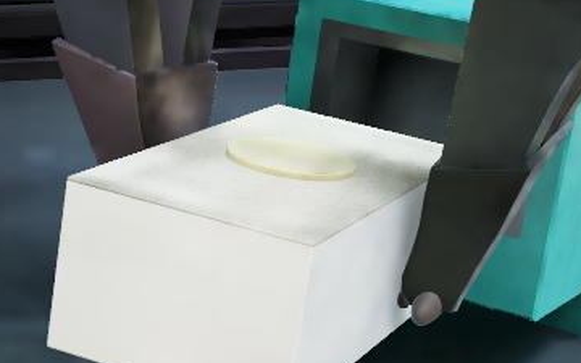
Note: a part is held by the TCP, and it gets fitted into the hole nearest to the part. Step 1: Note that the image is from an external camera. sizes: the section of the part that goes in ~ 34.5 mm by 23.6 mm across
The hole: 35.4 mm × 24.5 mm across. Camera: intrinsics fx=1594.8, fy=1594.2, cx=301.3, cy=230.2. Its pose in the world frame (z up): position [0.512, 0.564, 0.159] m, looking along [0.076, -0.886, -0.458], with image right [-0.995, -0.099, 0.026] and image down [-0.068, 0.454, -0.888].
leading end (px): (360, 195)
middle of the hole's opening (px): (419, 126)
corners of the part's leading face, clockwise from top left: (276, 103), (472, 151), (445, 289), (255, 237)
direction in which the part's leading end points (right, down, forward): [0.37, -0.20, 0.91]
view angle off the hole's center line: 25°
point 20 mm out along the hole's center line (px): (369, 139)
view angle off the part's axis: 23°
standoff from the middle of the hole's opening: 17.9 mm
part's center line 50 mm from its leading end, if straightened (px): (203, 248)
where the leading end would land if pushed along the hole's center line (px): (404, 180)
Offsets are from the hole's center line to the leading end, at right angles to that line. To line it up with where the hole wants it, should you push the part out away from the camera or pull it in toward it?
Pull in
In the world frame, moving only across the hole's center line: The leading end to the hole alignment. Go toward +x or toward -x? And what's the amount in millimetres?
-x, 1.9 mm
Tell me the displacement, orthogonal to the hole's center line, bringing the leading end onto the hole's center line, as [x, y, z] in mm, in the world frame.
[-1.9, -1.8, 9.8]
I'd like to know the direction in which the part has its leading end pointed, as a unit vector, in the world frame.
[-0.29, -0.93, -0.22]
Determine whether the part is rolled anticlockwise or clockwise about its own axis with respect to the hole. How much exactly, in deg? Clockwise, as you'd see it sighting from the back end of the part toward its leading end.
clockwise, 1°
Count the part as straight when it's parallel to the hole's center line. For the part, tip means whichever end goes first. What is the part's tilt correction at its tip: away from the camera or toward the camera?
The tip needs 5° toward the camera.
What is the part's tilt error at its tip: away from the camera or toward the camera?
The tip is off by 5° away from the camera.
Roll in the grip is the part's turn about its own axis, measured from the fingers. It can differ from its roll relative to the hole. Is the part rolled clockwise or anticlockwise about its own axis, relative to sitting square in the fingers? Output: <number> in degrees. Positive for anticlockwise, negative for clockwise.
0
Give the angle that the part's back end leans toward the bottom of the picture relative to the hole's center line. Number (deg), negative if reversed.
4
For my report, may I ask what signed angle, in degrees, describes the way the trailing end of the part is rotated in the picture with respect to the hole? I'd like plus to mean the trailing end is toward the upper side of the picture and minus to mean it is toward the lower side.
-4°
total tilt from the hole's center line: 6°
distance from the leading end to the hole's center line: 10.1 mm
